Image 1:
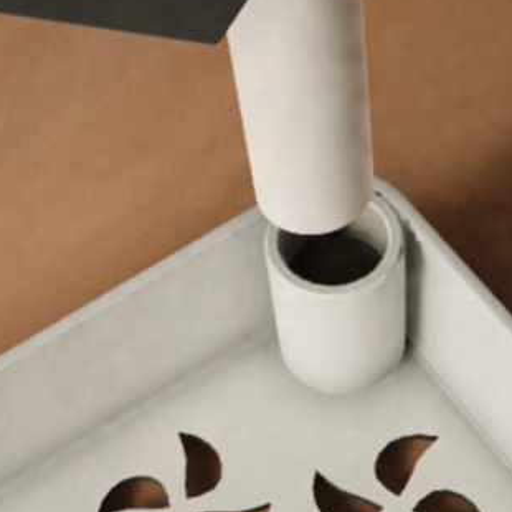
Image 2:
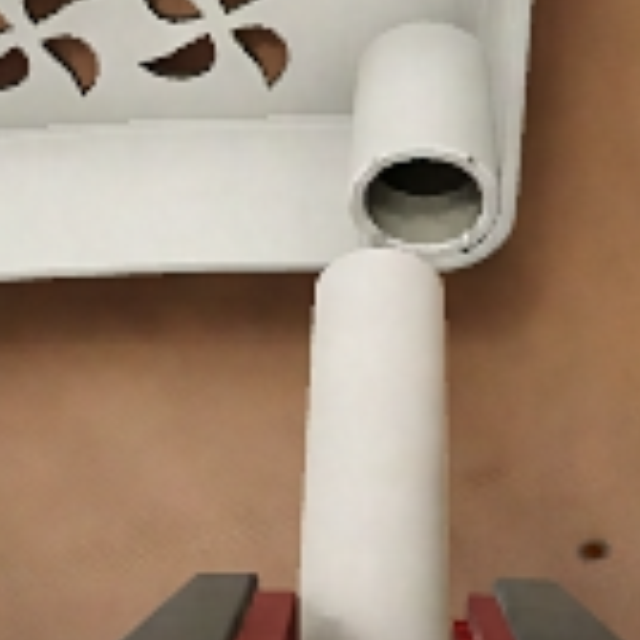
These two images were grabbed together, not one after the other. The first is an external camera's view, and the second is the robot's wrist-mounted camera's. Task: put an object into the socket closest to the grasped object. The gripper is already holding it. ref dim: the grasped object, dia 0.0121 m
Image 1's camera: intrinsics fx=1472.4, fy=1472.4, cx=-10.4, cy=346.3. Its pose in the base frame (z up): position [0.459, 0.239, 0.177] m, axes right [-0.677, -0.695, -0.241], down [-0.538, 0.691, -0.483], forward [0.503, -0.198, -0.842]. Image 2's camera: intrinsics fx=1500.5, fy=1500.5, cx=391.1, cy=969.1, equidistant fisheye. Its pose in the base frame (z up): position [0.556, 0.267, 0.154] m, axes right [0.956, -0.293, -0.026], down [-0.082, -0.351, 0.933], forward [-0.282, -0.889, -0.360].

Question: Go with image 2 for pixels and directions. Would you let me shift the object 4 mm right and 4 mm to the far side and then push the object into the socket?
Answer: Yes. It's already straight, so go ahead.
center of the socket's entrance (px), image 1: [333, 238]
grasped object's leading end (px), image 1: [314, 188]
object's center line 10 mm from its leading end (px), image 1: [307, 129]
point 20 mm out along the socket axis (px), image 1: [325, 136]
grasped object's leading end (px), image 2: [379, 292]
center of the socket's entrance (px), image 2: [424, 205]
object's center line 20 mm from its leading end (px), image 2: [376, 446]
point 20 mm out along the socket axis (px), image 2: [421, 334]
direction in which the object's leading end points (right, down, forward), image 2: [0.01, -0.93, 0.36]
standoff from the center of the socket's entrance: 19 mm
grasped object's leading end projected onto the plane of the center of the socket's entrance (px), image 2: [385, 174]
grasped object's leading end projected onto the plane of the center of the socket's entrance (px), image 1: [323, 279]

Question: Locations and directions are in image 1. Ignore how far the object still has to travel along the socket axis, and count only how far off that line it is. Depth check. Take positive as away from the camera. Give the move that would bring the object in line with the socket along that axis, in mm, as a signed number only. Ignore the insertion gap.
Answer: +6

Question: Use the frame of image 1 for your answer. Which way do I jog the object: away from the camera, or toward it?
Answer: away
